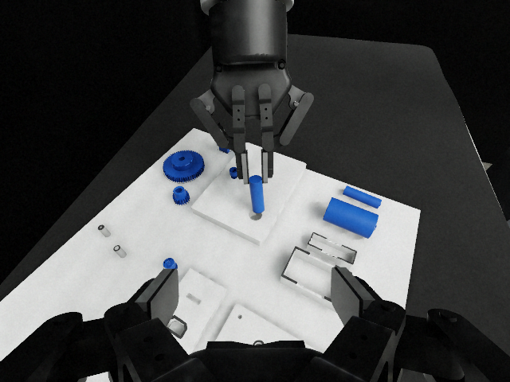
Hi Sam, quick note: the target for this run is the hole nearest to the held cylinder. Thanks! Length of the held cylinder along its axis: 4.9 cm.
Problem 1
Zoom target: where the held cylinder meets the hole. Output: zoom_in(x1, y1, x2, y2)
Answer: zoom_in(210, 140, 310, 240)
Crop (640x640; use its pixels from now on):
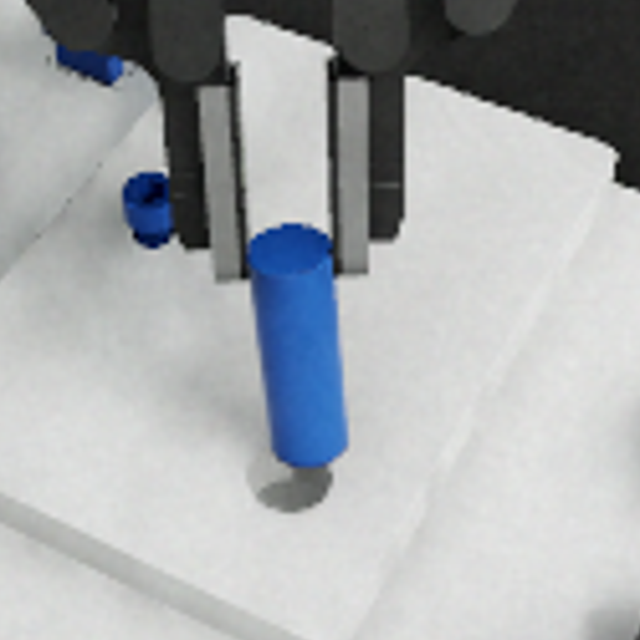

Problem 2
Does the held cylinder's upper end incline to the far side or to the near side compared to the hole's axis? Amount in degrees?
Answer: far side, 12°

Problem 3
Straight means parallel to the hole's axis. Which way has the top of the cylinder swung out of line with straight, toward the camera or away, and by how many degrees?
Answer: Away from the camera, 12°

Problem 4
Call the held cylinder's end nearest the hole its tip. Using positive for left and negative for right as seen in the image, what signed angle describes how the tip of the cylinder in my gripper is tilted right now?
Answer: -5°

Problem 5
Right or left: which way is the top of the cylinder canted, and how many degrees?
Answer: Left, 5 degrees

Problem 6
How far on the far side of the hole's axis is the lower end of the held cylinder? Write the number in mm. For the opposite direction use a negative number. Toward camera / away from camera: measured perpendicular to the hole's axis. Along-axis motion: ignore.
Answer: 5

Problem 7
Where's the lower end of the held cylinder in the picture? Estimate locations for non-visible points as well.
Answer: (309, 442)

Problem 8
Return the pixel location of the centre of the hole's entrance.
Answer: (289, 476)

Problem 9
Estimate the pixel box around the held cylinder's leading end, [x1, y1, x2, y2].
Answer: [270, 415, 349, 470]

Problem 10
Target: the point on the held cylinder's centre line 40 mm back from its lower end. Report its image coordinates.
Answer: (292, 287)

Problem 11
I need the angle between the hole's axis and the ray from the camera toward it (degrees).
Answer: 34°

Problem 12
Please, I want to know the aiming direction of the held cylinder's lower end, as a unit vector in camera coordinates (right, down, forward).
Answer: [0.09, 0.77, 0.63]

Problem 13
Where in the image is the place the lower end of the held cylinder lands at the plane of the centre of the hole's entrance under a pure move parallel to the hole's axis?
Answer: (309, 456)

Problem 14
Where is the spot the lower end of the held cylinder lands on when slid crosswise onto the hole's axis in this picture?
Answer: (289, 463)
